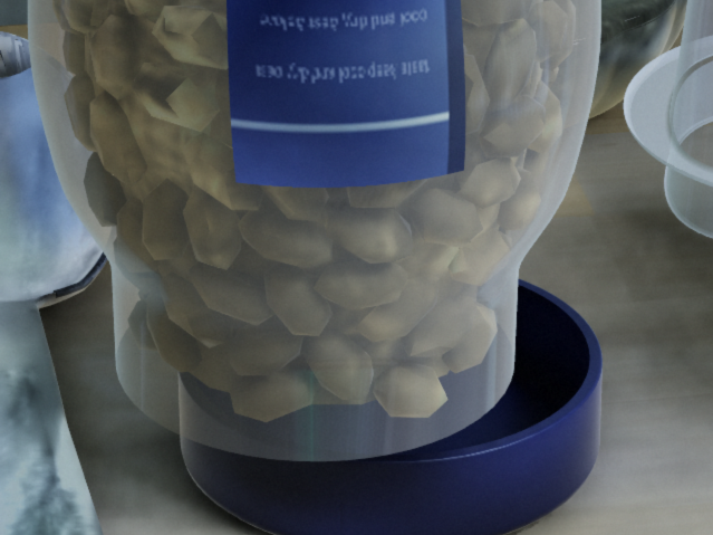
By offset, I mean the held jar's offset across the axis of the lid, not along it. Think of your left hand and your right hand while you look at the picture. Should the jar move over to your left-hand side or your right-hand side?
It should move over to the right-hand side.
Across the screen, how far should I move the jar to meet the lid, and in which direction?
11.5 mm to the right
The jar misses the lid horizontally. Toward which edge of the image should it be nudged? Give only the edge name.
right
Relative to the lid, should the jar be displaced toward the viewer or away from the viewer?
Away from the viewer
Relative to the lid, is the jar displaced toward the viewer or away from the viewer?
Toward the viewer
